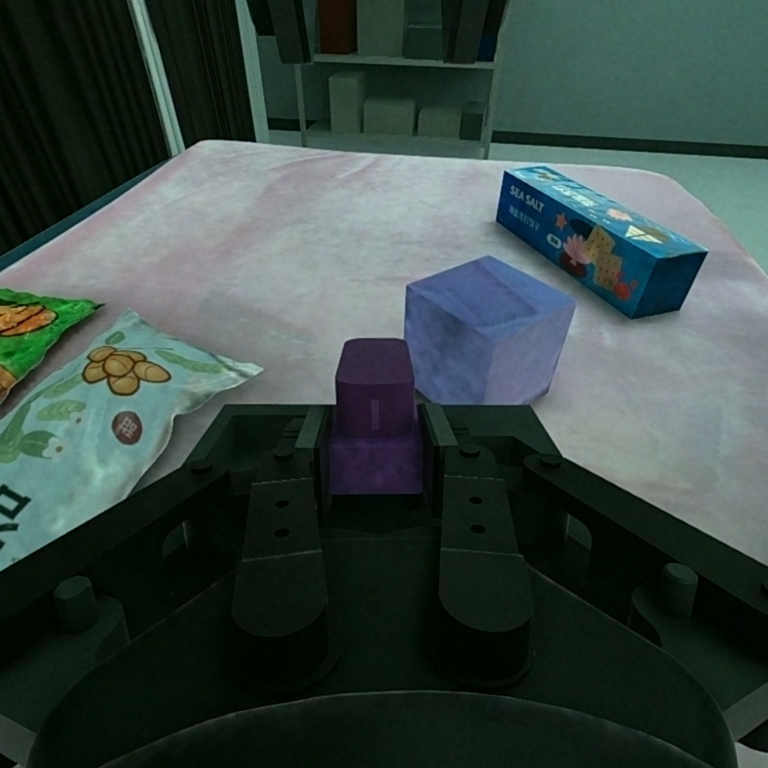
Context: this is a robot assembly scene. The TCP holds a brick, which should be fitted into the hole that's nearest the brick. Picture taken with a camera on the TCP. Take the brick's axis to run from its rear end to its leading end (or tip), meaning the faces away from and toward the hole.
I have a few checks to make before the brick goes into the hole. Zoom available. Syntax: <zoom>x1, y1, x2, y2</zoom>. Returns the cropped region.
<zoom>230, 280, 530, 580</zoom>
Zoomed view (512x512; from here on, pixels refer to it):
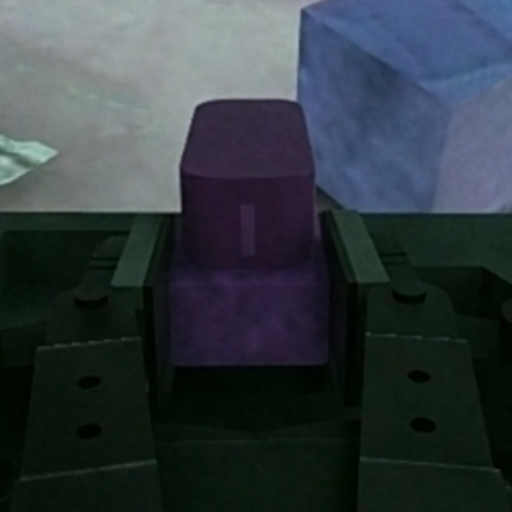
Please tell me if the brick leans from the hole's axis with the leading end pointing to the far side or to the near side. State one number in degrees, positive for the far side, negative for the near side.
-4
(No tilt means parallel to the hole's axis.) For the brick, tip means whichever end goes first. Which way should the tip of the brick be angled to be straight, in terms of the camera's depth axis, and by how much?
Away from the camera, 4°
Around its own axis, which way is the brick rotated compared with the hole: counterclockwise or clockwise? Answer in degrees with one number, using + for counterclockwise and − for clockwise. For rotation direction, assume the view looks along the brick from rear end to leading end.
1
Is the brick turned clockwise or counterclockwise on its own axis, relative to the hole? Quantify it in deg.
1 degree counterclockwise
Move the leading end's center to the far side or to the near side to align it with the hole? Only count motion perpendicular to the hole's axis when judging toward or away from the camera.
far side
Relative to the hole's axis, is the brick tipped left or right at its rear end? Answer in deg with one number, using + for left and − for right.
0
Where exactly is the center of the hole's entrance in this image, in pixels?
(248, 298)
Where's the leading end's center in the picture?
(250, 287)
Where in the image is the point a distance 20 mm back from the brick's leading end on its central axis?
(249, 205)
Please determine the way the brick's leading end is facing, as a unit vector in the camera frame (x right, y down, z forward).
[0.01, 0.94, 0.34]
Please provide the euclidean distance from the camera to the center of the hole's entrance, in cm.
18.7 cm
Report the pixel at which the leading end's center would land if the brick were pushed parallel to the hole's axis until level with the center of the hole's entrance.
(250, 302)
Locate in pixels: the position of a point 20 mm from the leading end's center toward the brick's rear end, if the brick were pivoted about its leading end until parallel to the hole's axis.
(249, 208)
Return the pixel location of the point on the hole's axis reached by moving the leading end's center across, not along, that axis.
(248, 283)
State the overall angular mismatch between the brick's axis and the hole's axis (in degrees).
4
